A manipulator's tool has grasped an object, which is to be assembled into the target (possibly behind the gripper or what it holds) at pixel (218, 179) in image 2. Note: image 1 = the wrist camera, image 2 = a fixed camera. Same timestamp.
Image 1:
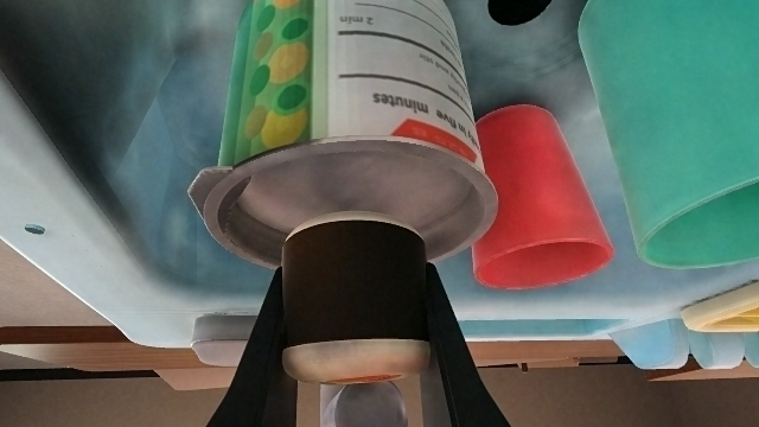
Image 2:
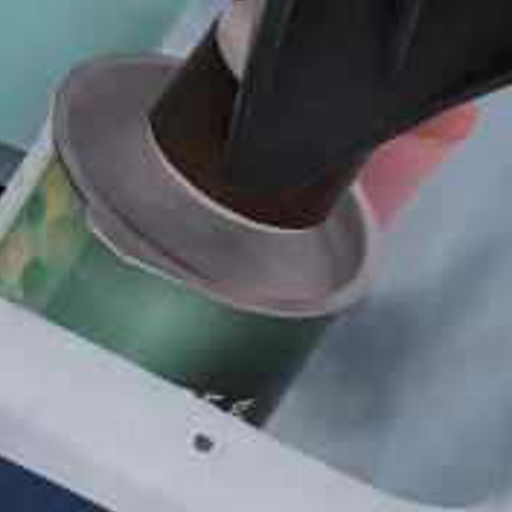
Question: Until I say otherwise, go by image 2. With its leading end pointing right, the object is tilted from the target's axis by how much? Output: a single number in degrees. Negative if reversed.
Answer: -3
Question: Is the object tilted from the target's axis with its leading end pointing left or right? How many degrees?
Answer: Left, 3°
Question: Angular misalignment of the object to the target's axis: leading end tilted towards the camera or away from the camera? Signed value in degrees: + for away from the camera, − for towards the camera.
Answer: -1
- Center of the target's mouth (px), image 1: (354, 227)
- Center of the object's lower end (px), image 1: (354, 234)
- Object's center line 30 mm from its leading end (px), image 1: (359, 366)
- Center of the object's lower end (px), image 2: (229, 179)
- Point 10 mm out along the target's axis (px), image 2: (243, 139)
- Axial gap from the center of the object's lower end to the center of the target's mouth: 0.9 mm
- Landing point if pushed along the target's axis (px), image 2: (226, 183)
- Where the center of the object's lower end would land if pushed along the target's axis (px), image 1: (354, 230)
